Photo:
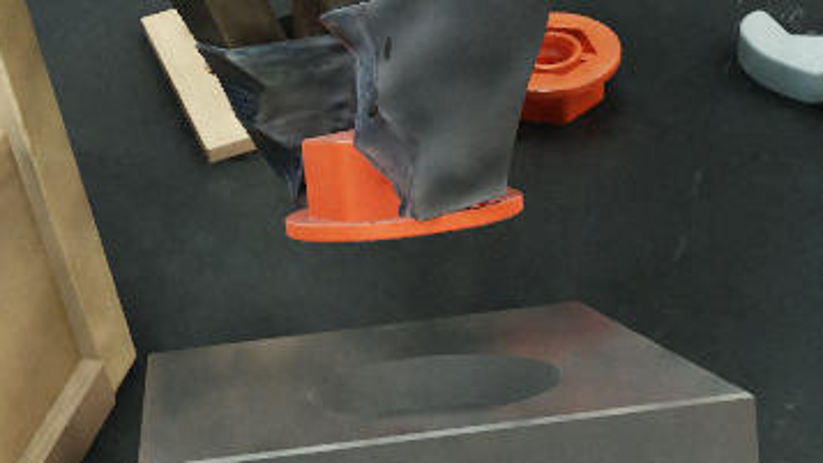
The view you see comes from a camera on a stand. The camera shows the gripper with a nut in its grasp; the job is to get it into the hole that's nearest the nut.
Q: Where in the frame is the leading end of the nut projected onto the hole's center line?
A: [417, 220]

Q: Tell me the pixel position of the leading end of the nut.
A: [403, 223]

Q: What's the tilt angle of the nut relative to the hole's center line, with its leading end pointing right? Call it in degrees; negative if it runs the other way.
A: 1

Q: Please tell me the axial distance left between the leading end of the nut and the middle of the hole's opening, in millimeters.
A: 24.5 mm

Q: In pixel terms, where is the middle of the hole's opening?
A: [433, 383]

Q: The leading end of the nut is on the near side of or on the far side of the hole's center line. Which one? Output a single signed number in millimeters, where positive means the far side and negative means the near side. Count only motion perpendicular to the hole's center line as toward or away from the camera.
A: -1.4

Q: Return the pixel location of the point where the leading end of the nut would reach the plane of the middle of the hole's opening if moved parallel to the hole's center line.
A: [420, 386]

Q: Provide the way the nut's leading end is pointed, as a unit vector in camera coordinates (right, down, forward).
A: [0.13, 0.98, 0.14]
